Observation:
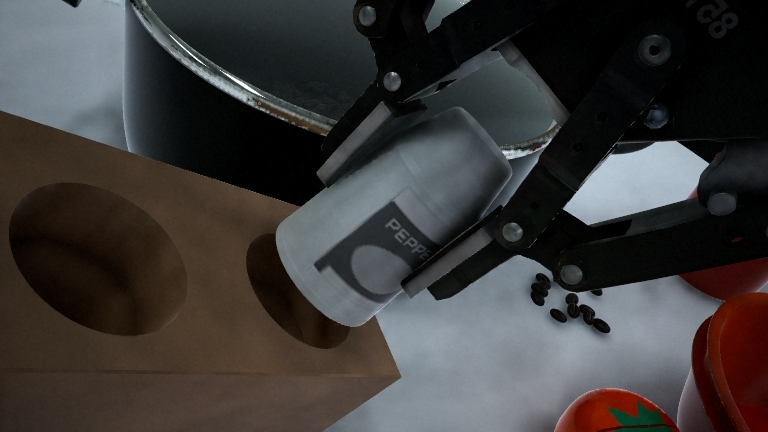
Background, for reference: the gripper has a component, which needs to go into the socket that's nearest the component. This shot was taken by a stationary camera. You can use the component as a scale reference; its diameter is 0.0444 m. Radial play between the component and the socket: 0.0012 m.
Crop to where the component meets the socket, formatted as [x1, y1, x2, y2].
[180, 22, 590, 432]
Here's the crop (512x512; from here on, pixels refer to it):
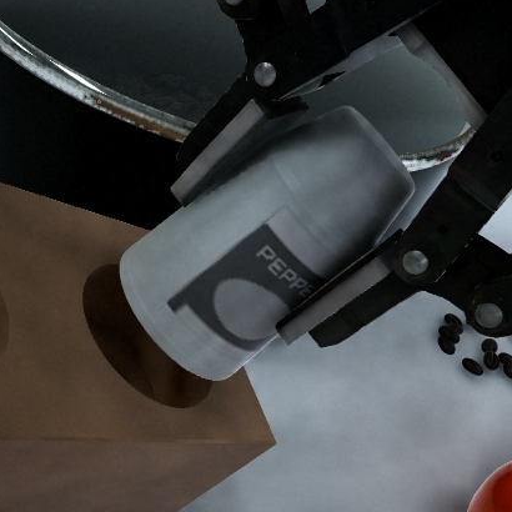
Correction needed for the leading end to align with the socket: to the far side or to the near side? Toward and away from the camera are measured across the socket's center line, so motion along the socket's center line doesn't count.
near side
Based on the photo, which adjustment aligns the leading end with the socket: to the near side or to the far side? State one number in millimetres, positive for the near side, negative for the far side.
3
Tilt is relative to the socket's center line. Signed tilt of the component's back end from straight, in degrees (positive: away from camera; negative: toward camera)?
+5°
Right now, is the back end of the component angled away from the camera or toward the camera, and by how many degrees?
Away from the camera, 5 degrees
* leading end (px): [179, 312]
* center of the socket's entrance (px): [151, 333]
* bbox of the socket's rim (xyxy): [82, 264, 213, 407]
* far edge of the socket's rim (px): [184, 306]
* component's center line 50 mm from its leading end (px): [318, 198]
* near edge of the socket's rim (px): [111, 365]
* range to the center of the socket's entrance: 21.3 cm
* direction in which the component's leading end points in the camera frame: [-0.73, 0.61, 0.31]
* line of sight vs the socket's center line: 57°
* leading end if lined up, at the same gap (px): [174, 313]
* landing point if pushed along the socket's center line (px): [156, 331]
